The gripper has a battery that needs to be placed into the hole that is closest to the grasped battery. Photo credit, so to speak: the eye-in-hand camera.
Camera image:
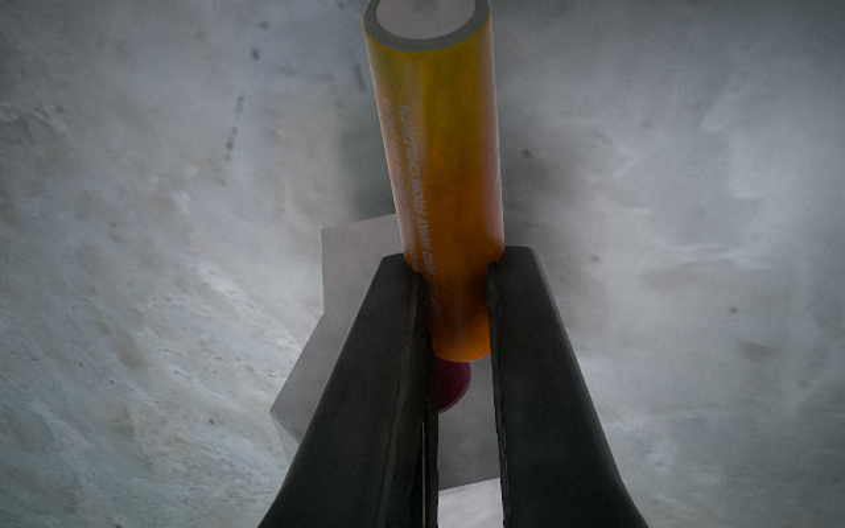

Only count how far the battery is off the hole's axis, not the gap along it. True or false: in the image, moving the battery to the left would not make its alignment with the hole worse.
True

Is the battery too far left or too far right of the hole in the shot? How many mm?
Right, 6 mm

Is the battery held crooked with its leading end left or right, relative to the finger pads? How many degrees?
Left, 1°

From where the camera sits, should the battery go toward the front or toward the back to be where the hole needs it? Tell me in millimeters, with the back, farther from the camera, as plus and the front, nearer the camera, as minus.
+4 mm

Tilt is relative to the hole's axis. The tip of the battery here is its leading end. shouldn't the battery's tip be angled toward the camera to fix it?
yes

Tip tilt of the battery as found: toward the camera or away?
As found, the tip is tilted 5° away from the camera.

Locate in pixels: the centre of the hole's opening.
(420, 376)

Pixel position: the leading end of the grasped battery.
(464, 332)

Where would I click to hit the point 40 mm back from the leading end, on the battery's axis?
(430, 50)

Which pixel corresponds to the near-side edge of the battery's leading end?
(470, 369)

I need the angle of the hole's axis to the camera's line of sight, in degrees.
38°

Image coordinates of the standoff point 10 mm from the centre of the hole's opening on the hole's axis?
(411, 325)

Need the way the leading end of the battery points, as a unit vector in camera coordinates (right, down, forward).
[0.10, 0.63, 0.77]

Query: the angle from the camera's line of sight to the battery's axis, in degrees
36°

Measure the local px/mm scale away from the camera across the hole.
6.3

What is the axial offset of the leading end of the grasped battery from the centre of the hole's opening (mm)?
12 mm

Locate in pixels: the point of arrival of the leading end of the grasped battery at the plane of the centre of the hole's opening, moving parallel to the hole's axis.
(472, 395)
